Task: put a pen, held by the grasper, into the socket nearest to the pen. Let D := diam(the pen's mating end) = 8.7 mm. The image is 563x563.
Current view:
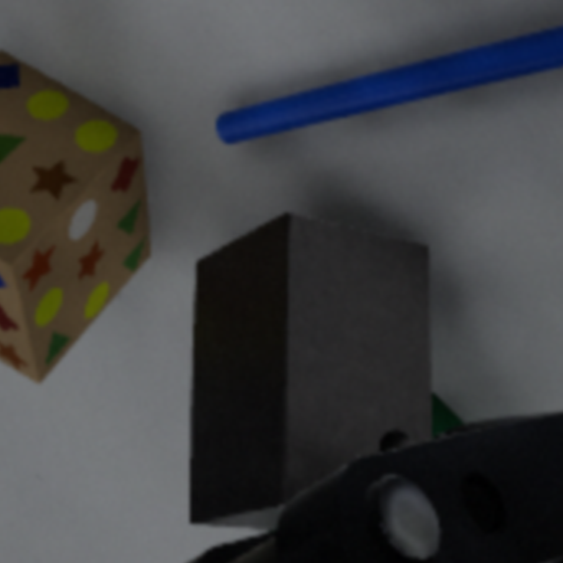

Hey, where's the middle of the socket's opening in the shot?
x=397, y=452
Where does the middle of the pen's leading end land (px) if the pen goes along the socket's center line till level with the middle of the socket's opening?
x=404, y=449
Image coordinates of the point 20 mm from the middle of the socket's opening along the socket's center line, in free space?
x=453, y=438
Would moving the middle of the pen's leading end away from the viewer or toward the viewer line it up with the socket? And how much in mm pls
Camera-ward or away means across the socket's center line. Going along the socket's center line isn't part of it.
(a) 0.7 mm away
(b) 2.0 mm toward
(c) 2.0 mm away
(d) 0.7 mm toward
b
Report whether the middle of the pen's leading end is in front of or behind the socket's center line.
behind
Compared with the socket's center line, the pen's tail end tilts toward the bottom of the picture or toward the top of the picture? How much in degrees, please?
Hard to tell from this view: probably between 13° up and 20° down. I'd look again from closer, or from another side.
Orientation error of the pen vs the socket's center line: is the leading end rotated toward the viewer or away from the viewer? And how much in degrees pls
Can't tell exactly from this view: probably between 13° toward and 20° away. I'd look again from closer, or from another side.
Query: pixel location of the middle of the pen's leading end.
x=439, y=441
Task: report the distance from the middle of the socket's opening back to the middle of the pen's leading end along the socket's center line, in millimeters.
12.9
